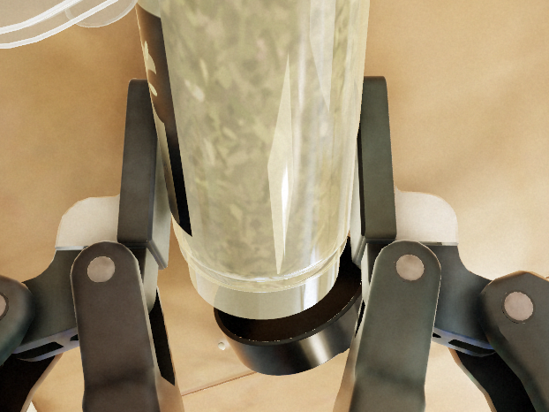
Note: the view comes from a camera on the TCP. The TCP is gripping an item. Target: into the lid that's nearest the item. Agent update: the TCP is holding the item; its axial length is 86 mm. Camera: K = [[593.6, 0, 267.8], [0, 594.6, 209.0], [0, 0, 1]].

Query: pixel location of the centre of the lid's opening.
(288, 281)
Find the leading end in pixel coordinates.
(264, 260)
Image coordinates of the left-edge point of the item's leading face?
(190, 279)
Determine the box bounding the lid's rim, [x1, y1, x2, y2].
[217, 231, 363, 340]
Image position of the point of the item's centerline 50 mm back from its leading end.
(256, 81)
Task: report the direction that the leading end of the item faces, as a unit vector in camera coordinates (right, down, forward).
[0.03, 0.77, 0.64]
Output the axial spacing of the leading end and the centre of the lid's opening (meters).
0.0138 m
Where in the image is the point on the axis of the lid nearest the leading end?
(270, 243)
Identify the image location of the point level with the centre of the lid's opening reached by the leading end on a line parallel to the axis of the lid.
(282, 299)
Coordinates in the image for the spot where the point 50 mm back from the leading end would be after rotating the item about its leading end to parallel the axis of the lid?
(179, 85)
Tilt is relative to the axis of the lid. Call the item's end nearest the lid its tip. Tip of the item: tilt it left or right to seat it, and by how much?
Right by 16°
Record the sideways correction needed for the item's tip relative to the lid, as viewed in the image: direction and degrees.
Right, 16°
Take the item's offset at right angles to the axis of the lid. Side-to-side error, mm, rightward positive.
-3.5 mm
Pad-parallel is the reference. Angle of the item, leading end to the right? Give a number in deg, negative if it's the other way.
1
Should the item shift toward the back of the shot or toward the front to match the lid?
Toward the back
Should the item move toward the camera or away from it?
away
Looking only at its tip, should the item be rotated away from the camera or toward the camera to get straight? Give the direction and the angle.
Toward the camera, 11°
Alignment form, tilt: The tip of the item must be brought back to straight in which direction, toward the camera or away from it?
The tip must be brought back 11° toward the camera.
